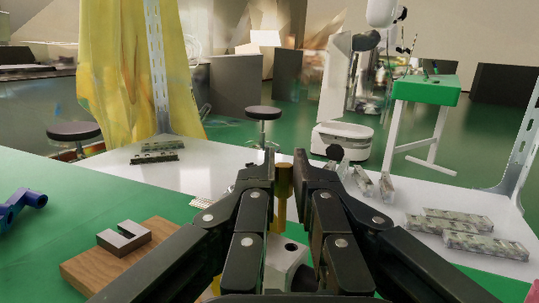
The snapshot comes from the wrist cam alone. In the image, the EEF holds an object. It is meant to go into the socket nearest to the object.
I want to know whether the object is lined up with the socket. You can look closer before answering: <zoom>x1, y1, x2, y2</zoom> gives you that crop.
<zoom>230, 160, 330, 260</zoom>
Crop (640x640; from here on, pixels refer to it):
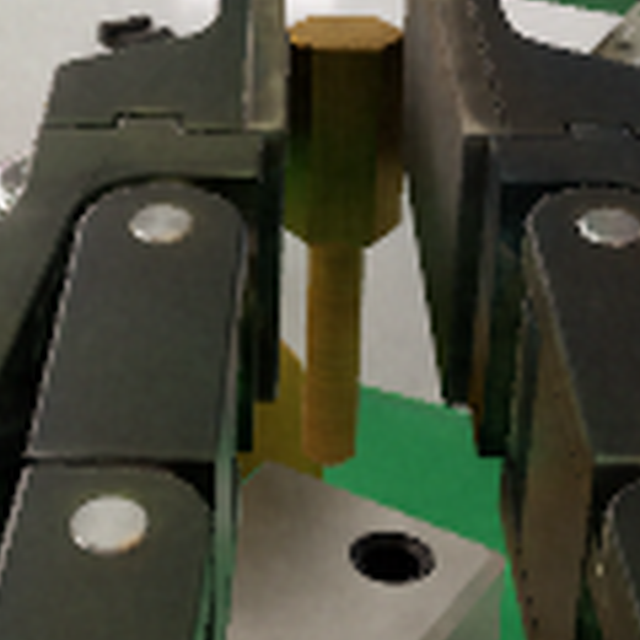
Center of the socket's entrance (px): [391, 557]
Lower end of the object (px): [328, 457]
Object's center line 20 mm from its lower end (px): [336, 255]
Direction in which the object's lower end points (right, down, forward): [-0.02, 0.96, 0.26]
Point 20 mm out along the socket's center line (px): [407, 370]
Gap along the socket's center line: 10 mm
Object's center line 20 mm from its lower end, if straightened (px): [342, 262]
